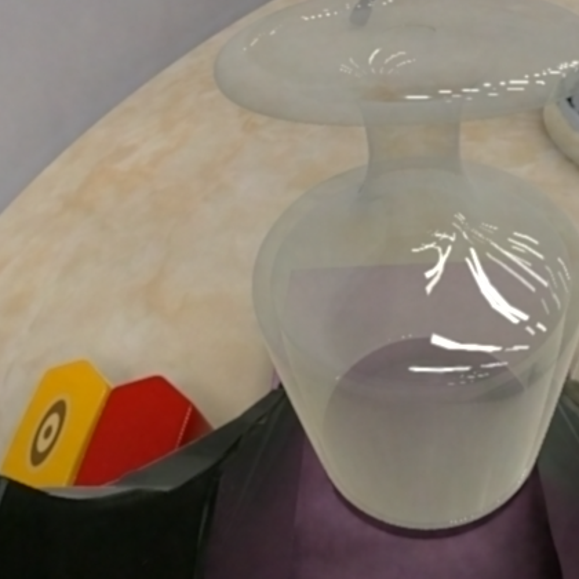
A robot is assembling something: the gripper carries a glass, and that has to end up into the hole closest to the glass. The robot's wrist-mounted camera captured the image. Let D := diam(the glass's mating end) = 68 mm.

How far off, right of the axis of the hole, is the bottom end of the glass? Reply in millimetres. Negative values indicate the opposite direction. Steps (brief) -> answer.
Bottom at (428, 421), hole at (426, 429)
Gap along the axis ≈ 4.9 mm
Pushed straight in, it lands at (428, 427)
Its miss has a component of 2.1 px right
Scale that way ≈ 3.22 px/mm
Offset = 2.1 / 3.22 = 0.7 mm
=> 0.7
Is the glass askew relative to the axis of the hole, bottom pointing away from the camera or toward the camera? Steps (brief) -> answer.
Bottom at (428, 421)
50 mm back along its center line: (422, 312)
If it were straight, that would be at (421, 324)
The difference has a component of 12.6 px away from the camera
At about 3.67 px/mm, that's 12.6 / 3.67 = 3.4 mm
Its top leans asin(3.4 / 50) = 4° that way, so its bottom points toward the camera
=> toward
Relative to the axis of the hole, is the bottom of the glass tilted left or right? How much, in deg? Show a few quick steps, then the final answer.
Bottom at (428, 421)
50 mm back along its center line: (422, 312)
If it were straight, that would be at (421, 324)
The difference has a component of 1.2 px right
At about 4.56 px/mm, that's 1.2 / 4.56 = 0.3 mm
Its top leans asin(0.3 / 50) = 0° that way
=> 0 deg
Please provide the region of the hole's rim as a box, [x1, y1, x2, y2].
[316, 337, 537, 539]
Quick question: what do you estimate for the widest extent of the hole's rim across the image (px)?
221 px
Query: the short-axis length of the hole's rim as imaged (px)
201 px
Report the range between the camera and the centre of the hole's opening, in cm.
15.6 cm
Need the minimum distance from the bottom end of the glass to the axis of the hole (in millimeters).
0.9 mm
